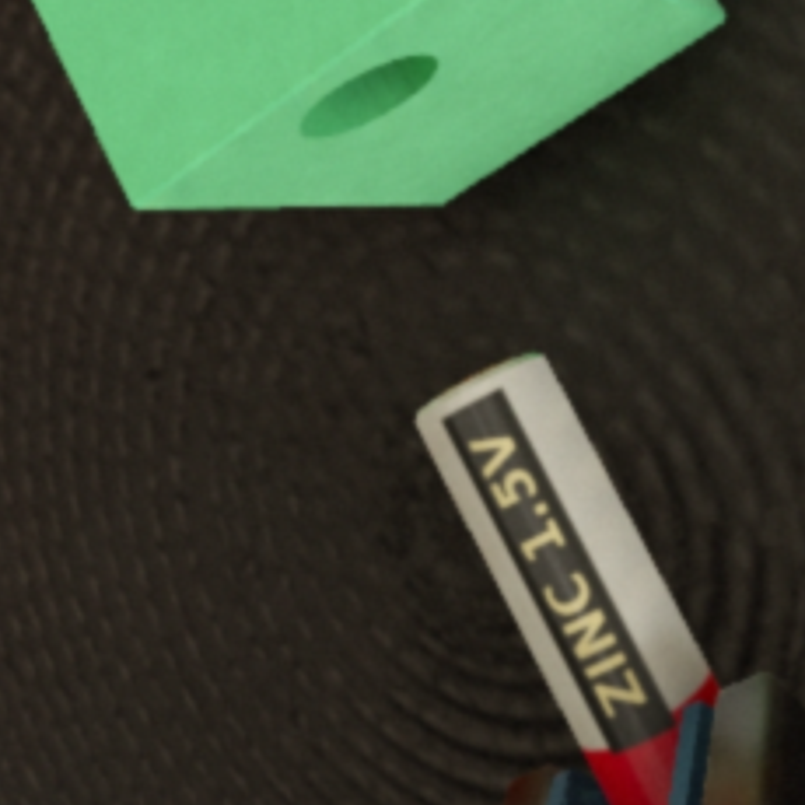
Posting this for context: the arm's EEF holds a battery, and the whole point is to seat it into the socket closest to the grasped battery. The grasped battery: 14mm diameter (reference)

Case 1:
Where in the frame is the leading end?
x=474, y=380
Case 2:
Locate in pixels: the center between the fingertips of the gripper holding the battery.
x=695, y=798
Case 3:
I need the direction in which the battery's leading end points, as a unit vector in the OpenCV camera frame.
[-0.45, -0.88, 0.14]
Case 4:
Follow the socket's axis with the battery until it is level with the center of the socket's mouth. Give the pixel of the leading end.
x=347, y=129
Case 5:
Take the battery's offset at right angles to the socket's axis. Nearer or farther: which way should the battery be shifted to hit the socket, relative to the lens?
Nearer
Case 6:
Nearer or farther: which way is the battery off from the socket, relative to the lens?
Farther
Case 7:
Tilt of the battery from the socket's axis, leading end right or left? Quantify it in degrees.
0°
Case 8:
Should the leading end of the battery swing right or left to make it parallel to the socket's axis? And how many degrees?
0°
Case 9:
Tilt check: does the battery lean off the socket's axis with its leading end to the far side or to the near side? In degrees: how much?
0°
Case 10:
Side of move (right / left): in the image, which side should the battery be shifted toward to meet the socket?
Right
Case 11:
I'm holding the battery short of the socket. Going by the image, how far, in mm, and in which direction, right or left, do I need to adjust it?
3.3 mm, right
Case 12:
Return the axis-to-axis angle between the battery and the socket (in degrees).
1°
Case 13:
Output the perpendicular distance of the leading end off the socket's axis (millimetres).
7.0 mm
